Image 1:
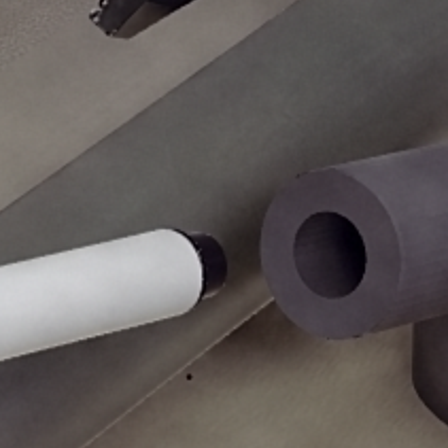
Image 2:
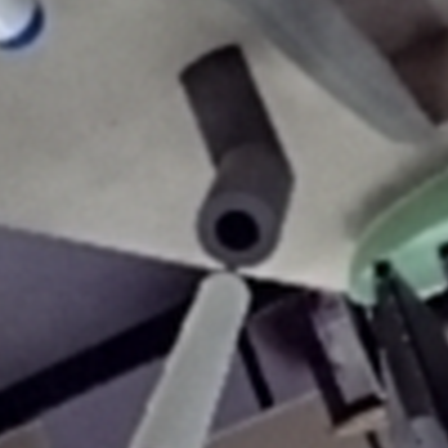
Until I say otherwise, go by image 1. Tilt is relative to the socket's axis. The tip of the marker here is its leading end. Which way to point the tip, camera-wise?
Away from the camera.
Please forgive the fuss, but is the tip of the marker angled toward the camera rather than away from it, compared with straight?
Yes
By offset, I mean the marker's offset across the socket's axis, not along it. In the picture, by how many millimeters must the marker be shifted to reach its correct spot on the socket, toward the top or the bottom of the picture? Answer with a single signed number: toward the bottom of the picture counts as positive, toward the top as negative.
+2.2 mm
